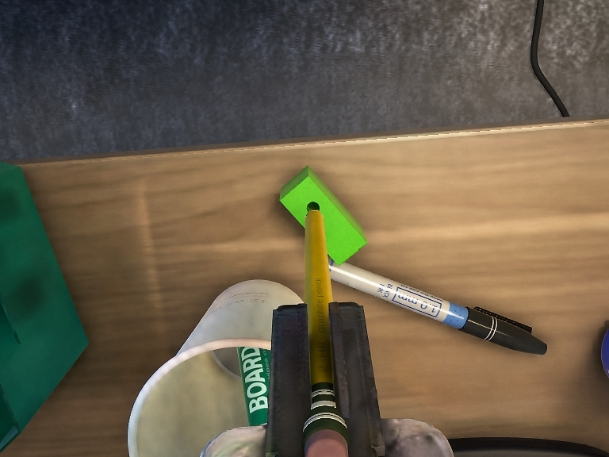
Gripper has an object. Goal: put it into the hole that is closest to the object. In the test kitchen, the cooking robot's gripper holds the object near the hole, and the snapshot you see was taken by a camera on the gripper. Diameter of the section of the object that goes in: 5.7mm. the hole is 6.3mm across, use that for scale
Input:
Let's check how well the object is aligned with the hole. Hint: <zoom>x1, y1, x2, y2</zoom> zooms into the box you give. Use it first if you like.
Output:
<zoom>250, 160, 350, 260</zoom>
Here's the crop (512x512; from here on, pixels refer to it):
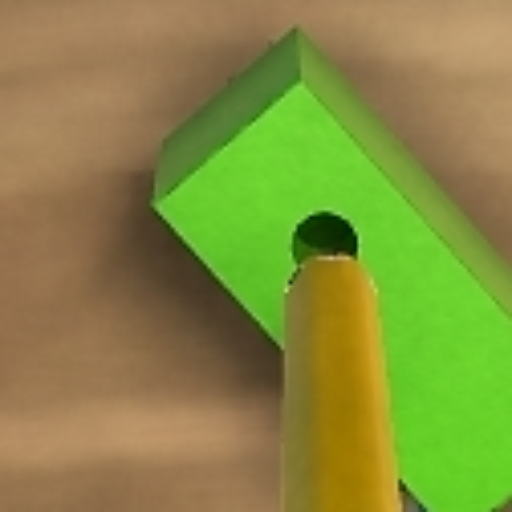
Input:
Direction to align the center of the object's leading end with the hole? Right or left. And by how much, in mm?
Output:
Right, 0.2 mm
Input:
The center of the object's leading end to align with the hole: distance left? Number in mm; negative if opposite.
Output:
-0.2
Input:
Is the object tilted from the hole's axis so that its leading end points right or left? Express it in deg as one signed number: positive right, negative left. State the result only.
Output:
0
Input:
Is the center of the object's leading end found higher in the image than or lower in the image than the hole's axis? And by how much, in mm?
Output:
Higher, 5.4 mm
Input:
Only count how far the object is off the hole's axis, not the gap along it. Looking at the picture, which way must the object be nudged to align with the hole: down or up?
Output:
Down
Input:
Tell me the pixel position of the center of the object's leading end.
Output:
(328, 254)
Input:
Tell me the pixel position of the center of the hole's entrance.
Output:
(324, 245)
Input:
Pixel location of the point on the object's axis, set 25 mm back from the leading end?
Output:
(332, 324)
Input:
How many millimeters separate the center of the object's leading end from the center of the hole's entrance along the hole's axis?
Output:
Hard to tell from nearly end-on: roughly 18 to 48 mm. A side view would settle it.
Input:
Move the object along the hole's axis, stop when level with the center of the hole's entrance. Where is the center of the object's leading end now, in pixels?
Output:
(322, 189)
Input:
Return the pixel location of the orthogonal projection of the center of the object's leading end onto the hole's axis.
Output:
(330, 315)
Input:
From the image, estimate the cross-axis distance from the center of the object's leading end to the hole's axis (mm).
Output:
5.4 mm
